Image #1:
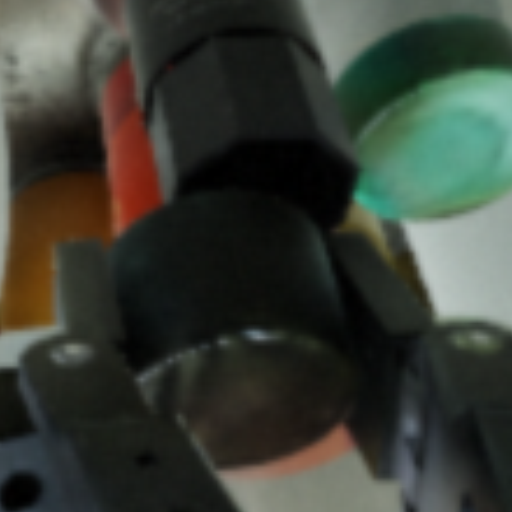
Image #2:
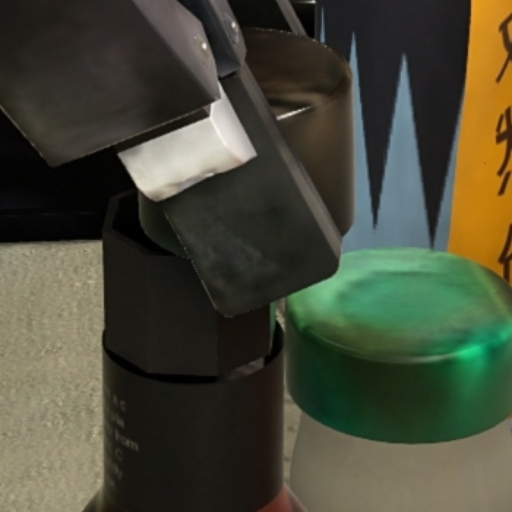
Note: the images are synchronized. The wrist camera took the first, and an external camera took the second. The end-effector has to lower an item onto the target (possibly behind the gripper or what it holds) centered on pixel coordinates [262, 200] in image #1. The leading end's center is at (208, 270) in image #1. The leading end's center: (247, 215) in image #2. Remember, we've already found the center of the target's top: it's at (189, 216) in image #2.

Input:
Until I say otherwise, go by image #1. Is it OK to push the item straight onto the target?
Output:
Not yet. Move the item 10 mm to the right and 7 mm nearer to the camera. Then push it straight on.
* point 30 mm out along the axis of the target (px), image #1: (306, 365)
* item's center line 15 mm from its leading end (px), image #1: (225, 348)
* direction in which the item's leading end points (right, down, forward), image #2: [0.03, 0.88, 0.47]
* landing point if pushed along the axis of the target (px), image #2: (247, 240)
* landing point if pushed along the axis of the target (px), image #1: (203, 248)

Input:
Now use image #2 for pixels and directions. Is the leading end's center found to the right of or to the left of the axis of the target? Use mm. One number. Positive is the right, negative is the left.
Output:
9
